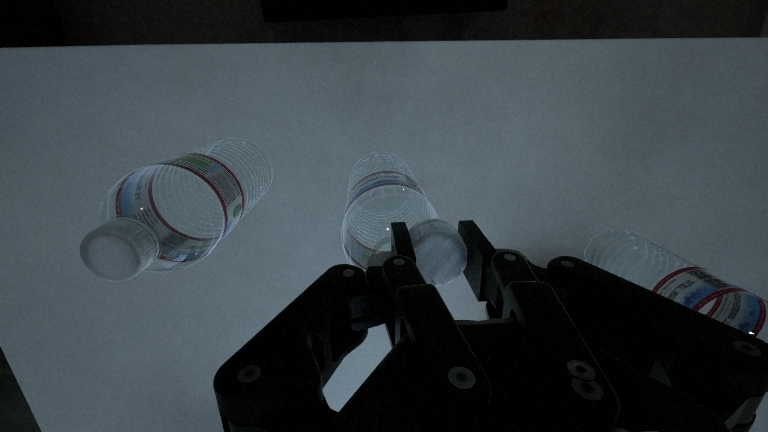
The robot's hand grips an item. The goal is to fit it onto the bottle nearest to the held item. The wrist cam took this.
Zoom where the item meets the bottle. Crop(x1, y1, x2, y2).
crop(310, 160, 520, 370)
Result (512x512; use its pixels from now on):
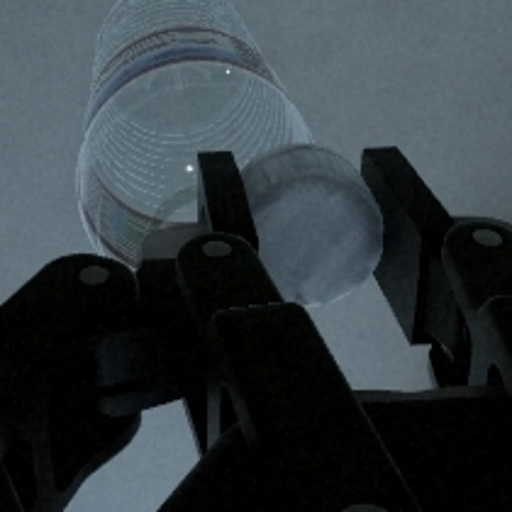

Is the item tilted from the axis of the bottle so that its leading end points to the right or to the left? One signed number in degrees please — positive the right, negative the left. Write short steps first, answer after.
Leading end at [297, 209]
10 mm back along its center line: [307, 232]
If it were straight, that would be at [307, 231]
The difference has a component of 0.4 px to the left
At about 5.36 px/mm, that's 0.4 / 5.36 = 0.1 mm
Its back end leans asin(0.1 / 10) = 1° that way, so its leading end points to the right
Answer: 1

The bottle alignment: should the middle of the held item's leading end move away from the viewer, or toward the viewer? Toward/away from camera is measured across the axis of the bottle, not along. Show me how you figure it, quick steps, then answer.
Leading end at [297, 209], bottle at [211, 246]
Gap along the axis ≈ 18.4 mm
Pushed straight on, it lands at [281, 174]
Its miss has a component of 48.5 px toward the viewer
Scale that way ≈ 4.1 px/mm
Offset = 48.5 / 4.1 = 11.8 mm
Answer: Away
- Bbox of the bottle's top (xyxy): [144, 185, 277, 304]
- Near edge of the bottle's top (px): [191, 188]
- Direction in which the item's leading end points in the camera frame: [-0.05, -0.35, 0.93]
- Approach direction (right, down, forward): [-0.06, -0.34, 0.94]
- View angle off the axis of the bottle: 27°
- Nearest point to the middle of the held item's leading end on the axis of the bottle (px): [219, 287]
